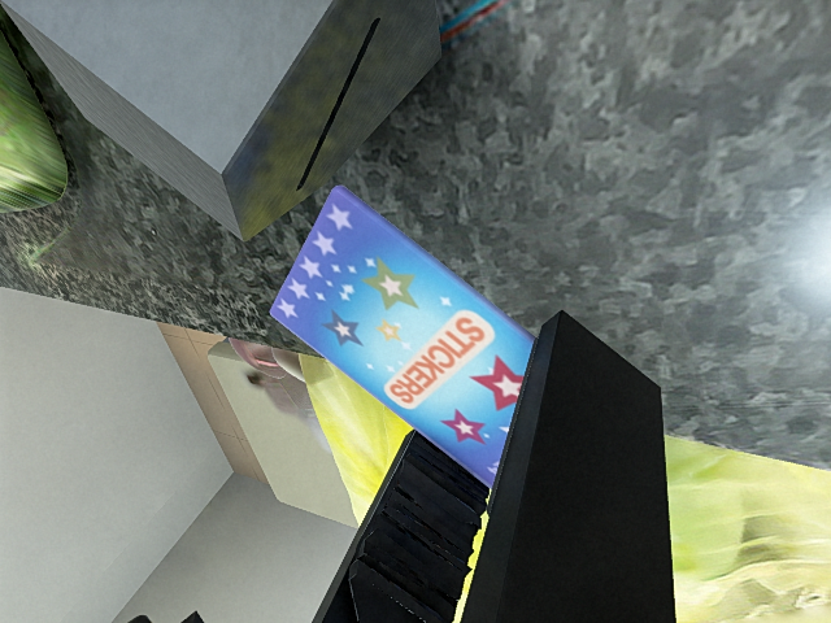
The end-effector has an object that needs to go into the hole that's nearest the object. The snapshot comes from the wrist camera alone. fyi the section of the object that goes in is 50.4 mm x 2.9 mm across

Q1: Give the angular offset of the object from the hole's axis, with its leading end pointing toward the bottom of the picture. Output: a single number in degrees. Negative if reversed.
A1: 0

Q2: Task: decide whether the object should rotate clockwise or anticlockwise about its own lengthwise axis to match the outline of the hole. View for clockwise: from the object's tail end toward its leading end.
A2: anticlockwise

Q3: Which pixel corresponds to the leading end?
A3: (297, 254)

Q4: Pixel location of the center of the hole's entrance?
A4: (332, 116)

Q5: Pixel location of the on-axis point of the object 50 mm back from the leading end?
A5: (453, 377)

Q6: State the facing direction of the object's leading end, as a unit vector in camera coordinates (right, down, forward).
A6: [-0.78, -0.62, -0.06]

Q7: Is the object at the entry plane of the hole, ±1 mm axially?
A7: no

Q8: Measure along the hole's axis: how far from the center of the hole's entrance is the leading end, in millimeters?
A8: 14.3 mm

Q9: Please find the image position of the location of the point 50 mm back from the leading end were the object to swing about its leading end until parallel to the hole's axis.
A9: (452, 377)

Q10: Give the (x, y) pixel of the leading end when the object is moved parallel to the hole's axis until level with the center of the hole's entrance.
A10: (251, 218)
